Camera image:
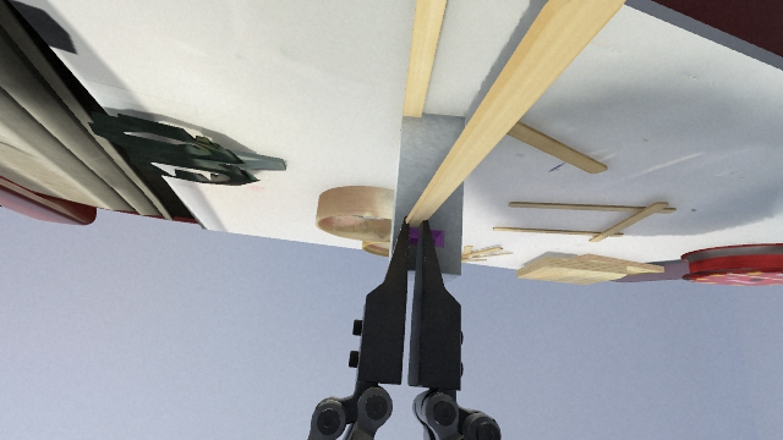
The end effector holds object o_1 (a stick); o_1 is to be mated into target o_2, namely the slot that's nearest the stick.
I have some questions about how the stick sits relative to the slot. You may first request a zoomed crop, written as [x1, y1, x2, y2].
[350, 140, 480, 270]
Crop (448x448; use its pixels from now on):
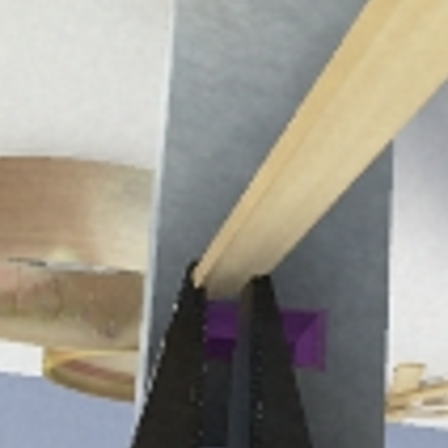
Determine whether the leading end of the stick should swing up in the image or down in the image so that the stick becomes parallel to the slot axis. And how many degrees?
2° down
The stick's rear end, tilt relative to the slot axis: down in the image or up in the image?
Down
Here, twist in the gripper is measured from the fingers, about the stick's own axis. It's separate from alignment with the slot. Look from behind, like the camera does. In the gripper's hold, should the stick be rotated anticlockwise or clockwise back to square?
It should be rotated clockwise by 21 degrees.
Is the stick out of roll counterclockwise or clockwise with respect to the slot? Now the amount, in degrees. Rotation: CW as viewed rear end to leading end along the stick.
20° counterclockwise
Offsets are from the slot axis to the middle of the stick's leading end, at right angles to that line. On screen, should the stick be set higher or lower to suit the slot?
lower
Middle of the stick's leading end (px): [217, 291]
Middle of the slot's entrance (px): [262, 334]
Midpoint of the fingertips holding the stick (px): [225, 248]
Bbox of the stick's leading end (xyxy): [182, 276, 251, 305]
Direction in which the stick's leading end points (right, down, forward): [-0.11, 0.22, 0.97]
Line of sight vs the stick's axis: 15°
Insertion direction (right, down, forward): [-0.04, 0.26, 0.96]
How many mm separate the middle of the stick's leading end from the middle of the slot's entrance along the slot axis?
Can't tell exactly when looking along the axis: about 2 to 18 mm. A side view would help.
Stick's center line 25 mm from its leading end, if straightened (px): [242, 226]
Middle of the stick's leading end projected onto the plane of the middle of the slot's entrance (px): [212, 302]
